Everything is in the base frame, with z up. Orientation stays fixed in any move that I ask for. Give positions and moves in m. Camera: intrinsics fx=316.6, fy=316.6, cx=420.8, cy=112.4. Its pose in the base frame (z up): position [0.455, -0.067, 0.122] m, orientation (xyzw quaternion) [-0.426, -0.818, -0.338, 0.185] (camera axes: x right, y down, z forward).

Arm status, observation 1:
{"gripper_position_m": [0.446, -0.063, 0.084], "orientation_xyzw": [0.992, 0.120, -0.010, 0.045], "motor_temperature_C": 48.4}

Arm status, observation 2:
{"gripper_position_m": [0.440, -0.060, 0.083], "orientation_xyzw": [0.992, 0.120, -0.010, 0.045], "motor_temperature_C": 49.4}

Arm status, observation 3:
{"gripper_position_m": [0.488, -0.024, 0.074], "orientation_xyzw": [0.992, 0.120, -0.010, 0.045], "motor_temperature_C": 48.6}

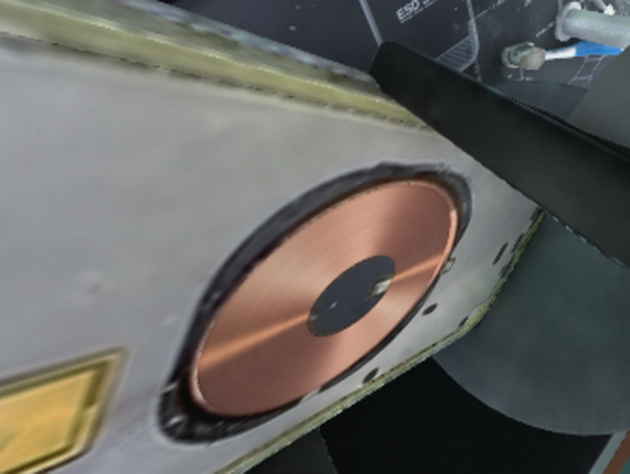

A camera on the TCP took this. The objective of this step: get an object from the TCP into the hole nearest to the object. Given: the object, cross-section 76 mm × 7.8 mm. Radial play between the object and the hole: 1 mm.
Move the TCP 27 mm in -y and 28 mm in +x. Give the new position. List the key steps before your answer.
Now at [0.488, -0.024, 0.074]
Move by [0.028, -0.027, 0.000]
x: 0.488 + 0.028 = 0.516
y: -0.024 - 0.027 = -0.051
z: 0.074 + 0.000 = 0.074
Answer: [0.516, -0.051, 0.074]
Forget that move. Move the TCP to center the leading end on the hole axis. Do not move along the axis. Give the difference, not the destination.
[0.002, 0.000, -0.001]
